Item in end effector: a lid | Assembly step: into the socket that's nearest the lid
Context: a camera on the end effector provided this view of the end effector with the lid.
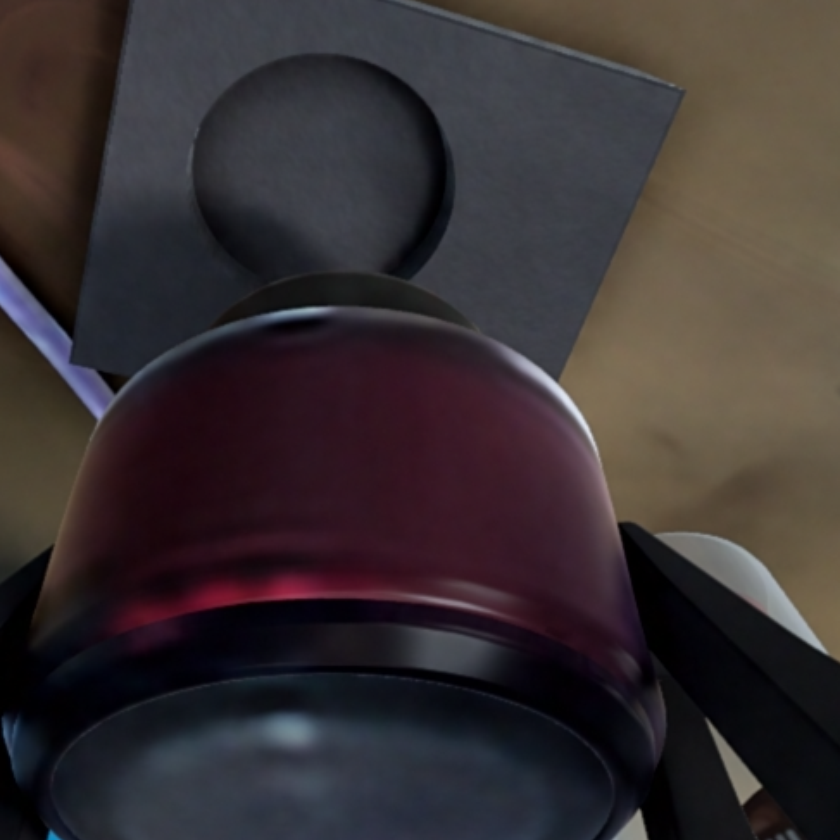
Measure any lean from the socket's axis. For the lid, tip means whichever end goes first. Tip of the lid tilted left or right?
Right
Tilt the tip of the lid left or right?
Left
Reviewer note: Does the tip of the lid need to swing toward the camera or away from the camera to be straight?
The tip needs to swing 13° away from the camera.
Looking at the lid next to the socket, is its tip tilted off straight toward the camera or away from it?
Its tip is tilted off toward the camera.
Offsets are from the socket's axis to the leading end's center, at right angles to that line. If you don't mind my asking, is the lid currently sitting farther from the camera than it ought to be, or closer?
farther
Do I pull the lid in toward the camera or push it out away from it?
Pull it in toward the camera, 20.5 mm.
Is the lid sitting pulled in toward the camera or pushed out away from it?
Pushed out away from the camera, 20.5 mm.
